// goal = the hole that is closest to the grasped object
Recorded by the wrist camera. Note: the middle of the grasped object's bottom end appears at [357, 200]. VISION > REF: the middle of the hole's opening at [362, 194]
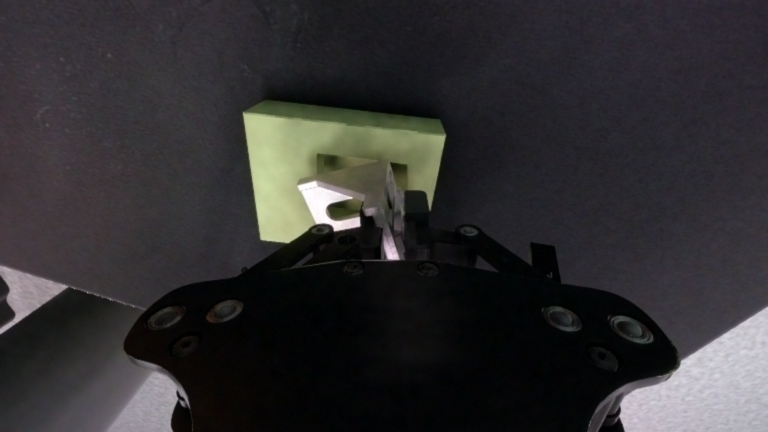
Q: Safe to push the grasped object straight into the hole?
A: No. Twist the grasped object 21.3° clockwise, as seen from its tail end. Shift the grasped object 1.4 mm to the right and 1.4 mm away from the viewer. Then guide it straight in.

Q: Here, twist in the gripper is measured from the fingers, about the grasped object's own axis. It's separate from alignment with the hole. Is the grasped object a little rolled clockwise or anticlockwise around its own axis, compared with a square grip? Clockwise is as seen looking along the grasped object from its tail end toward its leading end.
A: Anticlockwise

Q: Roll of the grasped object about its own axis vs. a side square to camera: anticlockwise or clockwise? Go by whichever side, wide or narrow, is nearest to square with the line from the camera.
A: Anticlockwise

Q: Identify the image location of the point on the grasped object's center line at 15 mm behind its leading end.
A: [352, 218]

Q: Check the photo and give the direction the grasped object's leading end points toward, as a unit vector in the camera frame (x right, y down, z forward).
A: [0.05, -0.52, 0.85]

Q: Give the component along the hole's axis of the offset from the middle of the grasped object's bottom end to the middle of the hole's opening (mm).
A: 9.7

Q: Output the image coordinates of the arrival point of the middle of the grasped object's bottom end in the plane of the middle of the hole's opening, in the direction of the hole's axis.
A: [359, 191]

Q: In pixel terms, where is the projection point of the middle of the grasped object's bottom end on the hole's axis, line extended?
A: [359, 204]
